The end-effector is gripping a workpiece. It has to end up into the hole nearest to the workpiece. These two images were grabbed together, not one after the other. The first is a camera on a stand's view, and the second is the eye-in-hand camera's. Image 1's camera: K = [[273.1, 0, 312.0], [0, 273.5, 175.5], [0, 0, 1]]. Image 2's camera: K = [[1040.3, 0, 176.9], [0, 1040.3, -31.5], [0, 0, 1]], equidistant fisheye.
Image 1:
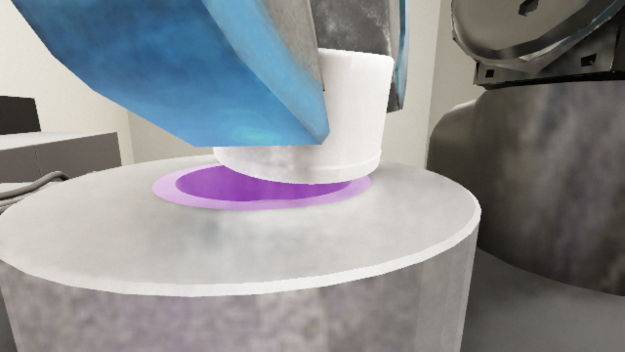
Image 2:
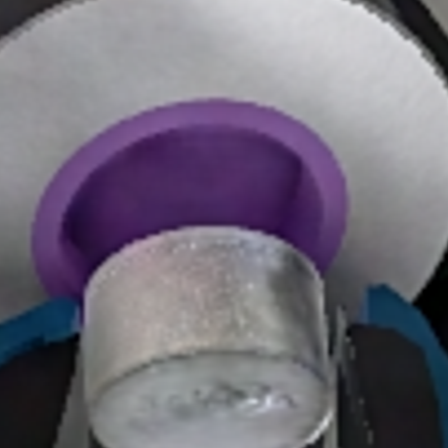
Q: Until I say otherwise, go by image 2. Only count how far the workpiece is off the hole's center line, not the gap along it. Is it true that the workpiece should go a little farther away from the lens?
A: No

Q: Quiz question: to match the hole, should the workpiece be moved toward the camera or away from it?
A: Toward it

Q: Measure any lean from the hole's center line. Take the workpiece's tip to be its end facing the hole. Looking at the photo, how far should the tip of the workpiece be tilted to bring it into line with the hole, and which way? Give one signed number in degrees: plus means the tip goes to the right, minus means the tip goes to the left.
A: -9°

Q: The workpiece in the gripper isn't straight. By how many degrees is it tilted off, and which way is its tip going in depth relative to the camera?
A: 7°, tip toward the camera

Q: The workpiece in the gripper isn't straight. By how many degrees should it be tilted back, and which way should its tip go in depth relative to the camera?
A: 7°, tip away from the camera
